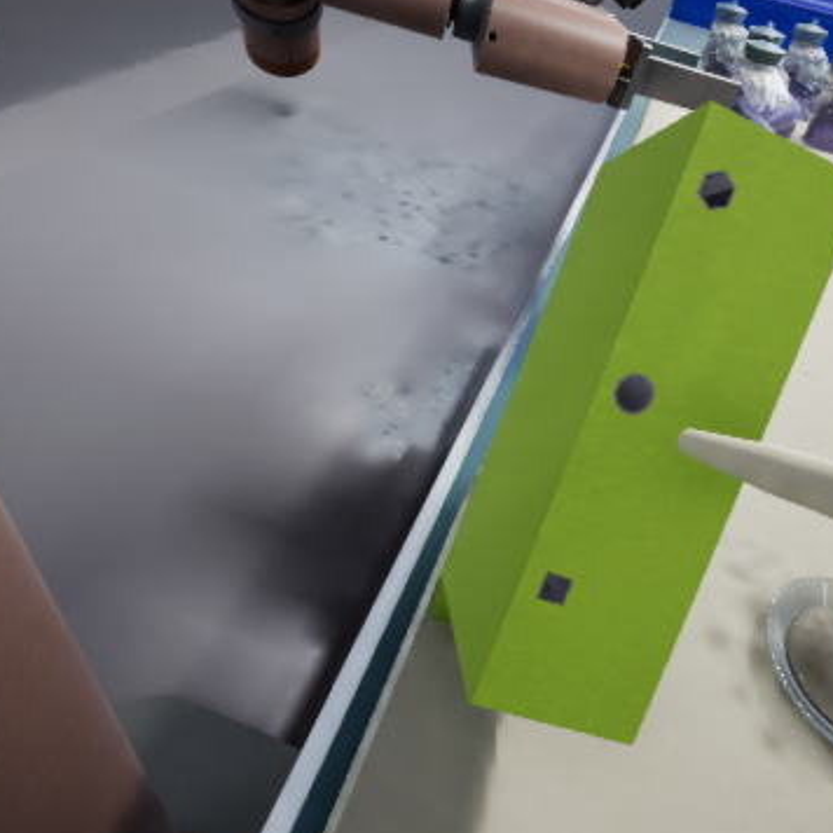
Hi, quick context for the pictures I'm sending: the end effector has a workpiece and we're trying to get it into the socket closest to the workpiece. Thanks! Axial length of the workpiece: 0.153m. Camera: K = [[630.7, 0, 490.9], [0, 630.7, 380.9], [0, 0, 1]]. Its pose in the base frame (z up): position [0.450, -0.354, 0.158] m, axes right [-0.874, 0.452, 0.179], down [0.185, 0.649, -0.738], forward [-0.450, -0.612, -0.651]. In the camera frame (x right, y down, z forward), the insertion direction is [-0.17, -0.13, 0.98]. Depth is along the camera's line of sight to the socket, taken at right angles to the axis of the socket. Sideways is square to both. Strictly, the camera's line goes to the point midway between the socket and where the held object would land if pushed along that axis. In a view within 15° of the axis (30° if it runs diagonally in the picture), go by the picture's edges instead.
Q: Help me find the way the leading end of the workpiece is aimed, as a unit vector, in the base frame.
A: [-0.29, -0.73, -0.62]
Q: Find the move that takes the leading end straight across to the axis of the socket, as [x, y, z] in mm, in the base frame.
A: [-0.4, -1.9, 2.7]
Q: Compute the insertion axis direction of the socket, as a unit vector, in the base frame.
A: [-0.32, -0.76, -0.57]
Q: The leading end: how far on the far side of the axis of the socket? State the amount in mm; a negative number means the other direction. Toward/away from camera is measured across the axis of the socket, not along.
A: 1.4
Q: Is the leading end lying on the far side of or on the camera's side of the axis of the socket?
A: Far side
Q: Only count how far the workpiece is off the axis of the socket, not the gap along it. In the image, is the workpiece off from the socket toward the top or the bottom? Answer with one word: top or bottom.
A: bottom
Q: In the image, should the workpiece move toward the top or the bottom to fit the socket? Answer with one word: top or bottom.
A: top
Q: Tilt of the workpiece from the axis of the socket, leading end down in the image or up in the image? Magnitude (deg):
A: Down, 3.7 degrees
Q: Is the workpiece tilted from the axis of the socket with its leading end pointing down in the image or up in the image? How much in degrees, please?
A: Down, 3.7 degrees
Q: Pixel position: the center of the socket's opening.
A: [634, 394]
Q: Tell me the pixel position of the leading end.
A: [687, 441]
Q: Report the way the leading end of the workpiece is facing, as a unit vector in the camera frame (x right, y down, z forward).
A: [-0.19, -0.07, 0.98]
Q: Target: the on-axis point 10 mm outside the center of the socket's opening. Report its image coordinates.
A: [662, 405]
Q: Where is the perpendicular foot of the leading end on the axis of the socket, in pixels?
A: [688, 415]
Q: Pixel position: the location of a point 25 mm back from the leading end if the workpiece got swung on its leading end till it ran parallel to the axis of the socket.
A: [821, 505]
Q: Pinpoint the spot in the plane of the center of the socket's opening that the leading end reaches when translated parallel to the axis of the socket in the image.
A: [633, 415]
